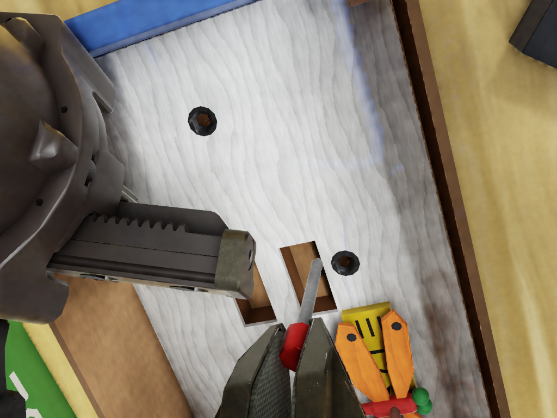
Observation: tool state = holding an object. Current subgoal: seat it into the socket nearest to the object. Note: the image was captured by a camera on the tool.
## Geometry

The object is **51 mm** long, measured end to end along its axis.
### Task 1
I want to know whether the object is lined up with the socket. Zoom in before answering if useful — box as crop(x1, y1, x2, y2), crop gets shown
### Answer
crop(280, 230, 380, 330)
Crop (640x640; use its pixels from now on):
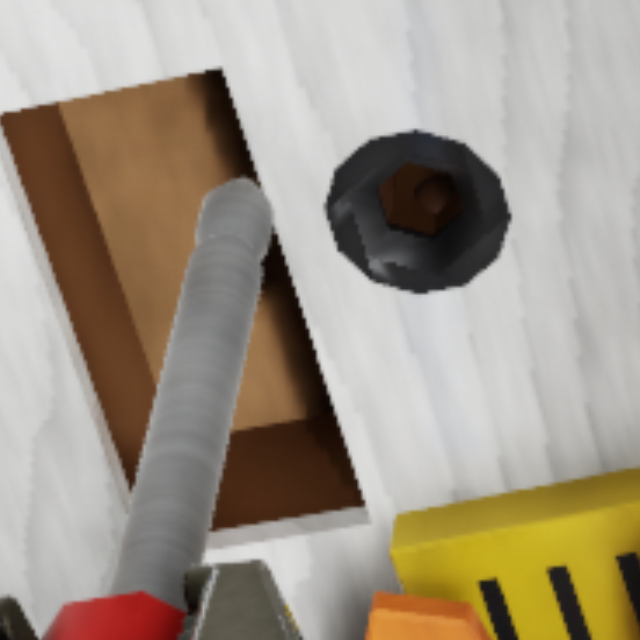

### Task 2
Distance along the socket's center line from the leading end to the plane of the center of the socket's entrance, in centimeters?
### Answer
0.26 cm

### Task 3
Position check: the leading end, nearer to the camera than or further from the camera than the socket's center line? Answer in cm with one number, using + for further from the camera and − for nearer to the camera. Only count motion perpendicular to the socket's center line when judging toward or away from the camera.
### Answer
-0.05

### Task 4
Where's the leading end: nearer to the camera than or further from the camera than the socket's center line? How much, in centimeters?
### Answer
0.05 cm nearer

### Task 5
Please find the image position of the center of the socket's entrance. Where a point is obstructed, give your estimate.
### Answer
(417, 212)

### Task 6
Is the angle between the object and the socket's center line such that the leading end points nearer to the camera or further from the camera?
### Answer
nearer

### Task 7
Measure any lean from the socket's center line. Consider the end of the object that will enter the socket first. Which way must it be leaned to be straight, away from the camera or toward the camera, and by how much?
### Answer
Away from the camera, 4°

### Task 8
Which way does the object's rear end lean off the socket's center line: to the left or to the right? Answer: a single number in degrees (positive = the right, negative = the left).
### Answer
1

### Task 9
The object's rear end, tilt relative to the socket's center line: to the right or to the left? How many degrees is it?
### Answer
1° right

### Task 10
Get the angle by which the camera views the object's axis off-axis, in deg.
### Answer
33

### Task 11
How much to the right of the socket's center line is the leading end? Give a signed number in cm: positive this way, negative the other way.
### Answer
-0.96

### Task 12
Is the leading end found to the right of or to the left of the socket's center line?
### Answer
left

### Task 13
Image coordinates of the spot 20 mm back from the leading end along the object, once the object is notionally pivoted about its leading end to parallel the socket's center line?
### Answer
(191, 381)

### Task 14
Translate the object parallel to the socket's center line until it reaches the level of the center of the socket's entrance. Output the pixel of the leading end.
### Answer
(249, 165)

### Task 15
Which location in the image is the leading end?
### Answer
(243, 188)

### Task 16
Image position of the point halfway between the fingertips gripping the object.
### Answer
(117, 612)

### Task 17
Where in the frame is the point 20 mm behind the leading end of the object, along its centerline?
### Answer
(194, 404)
